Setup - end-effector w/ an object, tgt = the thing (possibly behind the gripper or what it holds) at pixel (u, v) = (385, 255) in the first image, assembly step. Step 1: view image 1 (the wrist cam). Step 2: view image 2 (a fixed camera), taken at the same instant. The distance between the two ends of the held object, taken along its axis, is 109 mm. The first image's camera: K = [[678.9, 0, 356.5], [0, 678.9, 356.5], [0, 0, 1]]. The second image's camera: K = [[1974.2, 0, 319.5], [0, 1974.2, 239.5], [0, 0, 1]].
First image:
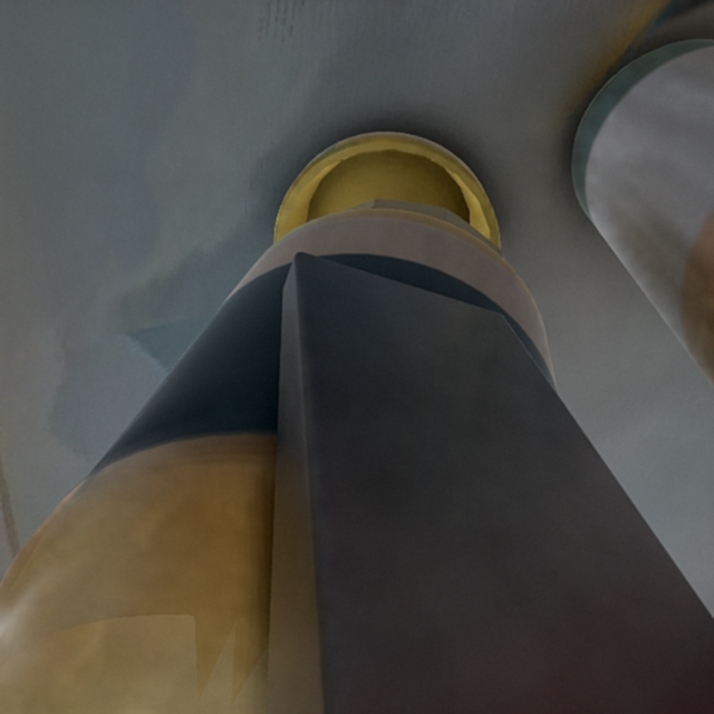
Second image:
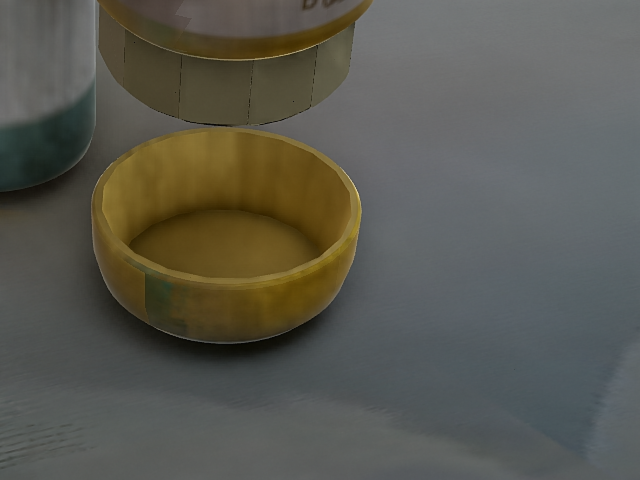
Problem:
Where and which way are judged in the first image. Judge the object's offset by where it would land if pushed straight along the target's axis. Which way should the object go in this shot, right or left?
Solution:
It should go left.
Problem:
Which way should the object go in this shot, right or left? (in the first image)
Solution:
It should go left.
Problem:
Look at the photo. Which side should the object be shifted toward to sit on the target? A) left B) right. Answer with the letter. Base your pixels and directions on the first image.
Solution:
A
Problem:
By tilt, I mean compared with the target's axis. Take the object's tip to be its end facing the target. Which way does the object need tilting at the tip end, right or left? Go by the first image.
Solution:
Left
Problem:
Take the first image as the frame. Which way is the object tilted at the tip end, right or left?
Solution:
Right
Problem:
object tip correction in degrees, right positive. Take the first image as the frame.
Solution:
-5
